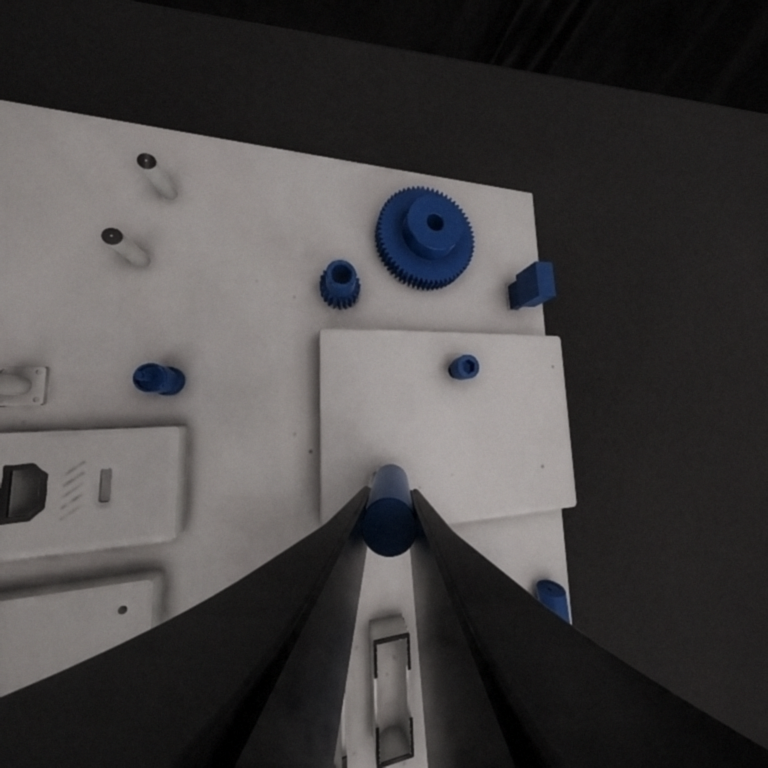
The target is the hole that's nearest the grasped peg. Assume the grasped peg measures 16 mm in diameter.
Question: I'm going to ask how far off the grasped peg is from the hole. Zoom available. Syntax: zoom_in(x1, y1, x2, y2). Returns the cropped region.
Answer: zoom_in(360, 420, 490, 550)
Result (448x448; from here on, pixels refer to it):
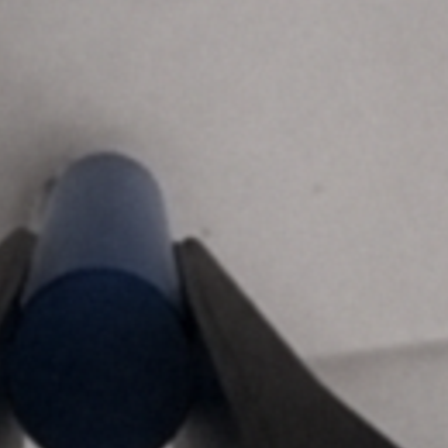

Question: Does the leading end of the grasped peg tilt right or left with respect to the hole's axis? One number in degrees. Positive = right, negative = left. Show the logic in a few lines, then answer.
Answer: Leading end at (106,211)
30 mm back along its center line: (103,287)
If it were straight, that would be at (176,288)
The difference has a component of 70.1 px left
At about 9.31 px/mm, that's 70.1 / 9.31 = 7.5 mm
Its back end leans asin(7.5 / 30) = 14° that way, so its leading end points right
=> 14

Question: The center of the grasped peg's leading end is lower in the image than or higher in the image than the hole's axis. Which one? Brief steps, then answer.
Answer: Leading end at (106,211), hole at (85,221)
Gap along the axis ≈ 11.9 mm
Pushed straight in, it lands at (87,190)
Its miss has a component of 31.1 px up in the image
Scale that way ≈ 6.91 px/mm
Offset = 31.1 / 6.91 = 4.5 mm
=> Higher
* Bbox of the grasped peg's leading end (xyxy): [48, 151, 165, 272]
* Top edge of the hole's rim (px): (85,163)
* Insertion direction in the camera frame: [-0.21, 0.10, 0.97]
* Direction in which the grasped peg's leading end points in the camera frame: [0.04, 0.11, 0.99]
